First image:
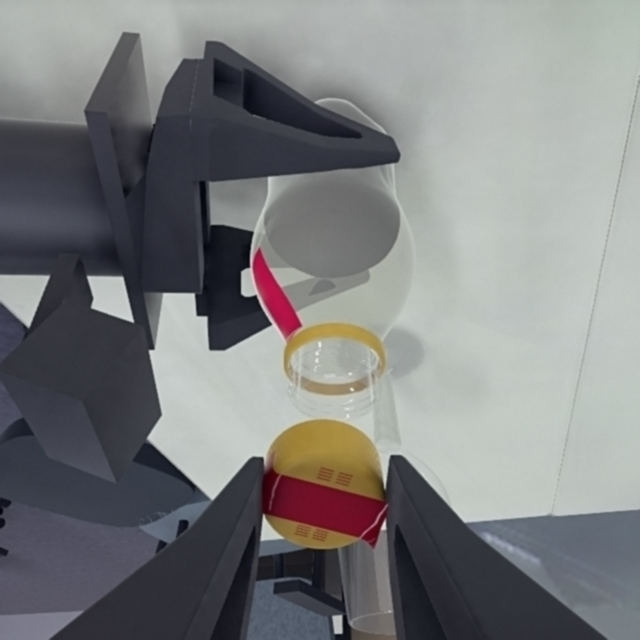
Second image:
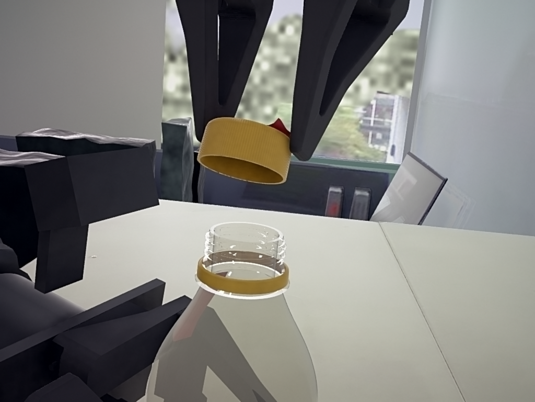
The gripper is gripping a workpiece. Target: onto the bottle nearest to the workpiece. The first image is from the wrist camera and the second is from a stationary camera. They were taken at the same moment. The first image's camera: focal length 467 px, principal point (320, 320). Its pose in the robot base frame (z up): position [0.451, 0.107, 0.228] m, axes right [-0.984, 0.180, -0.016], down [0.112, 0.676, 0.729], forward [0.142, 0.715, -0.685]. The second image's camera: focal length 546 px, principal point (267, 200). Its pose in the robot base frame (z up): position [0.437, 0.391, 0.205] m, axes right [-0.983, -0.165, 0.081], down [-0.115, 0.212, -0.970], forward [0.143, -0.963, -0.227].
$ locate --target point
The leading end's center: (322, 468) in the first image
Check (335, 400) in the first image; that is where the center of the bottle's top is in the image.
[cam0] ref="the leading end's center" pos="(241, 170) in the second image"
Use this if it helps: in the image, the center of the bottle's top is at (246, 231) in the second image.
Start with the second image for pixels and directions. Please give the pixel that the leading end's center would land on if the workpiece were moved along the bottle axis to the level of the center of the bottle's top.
(237, 230)
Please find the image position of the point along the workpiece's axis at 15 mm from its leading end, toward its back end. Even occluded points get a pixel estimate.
(252, 127)
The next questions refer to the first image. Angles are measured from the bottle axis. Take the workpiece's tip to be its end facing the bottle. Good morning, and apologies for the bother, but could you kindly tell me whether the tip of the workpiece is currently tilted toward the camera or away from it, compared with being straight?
Away
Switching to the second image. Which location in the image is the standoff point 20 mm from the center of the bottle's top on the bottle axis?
(251, 172)
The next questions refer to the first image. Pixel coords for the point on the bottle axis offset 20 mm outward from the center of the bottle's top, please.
(335, 466)
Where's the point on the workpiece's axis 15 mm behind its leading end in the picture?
(322, 512)
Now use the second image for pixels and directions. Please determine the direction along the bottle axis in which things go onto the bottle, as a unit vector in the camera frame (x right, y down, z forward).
[-0.08, 0.97, 0.23]
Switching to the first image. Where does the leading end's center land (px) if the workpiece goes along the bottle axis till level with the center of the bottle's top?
(323, 400)
